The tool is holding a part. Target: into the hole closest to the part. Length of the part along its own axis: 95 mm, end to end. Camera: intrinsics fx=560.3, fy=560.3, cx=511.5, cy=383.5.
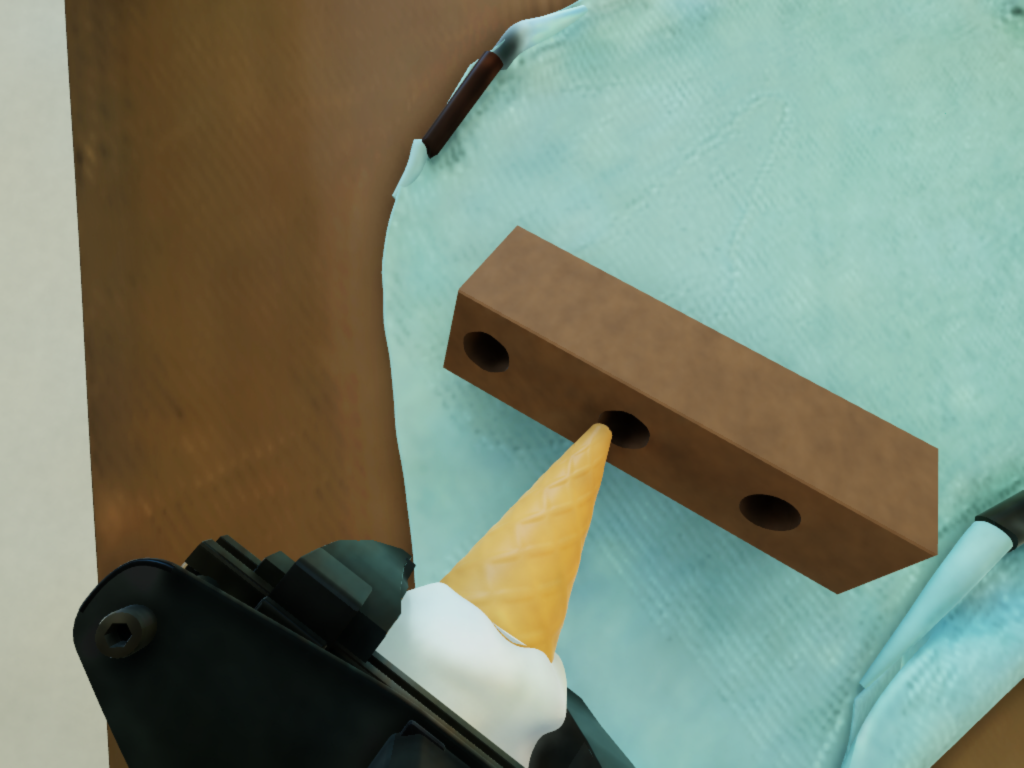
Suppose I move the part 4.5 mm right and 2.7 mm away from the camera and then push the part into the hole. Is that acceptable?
No. Swing the part's tail end 3° right and 15° towards the camera, pivoting on its leading end. Then make that move, and guide it straight in.
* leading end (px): (604, 426)
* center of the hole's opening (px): (622, 430)
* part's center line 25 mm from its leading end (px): (556, 511)
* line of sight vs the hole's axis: 52°
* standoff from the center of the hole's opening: 3.5 mm
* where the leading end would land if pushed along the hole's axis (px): (609, 416)
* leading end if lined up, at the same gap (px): (618, 439)
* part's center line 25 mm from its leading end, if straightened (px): (565, 504)
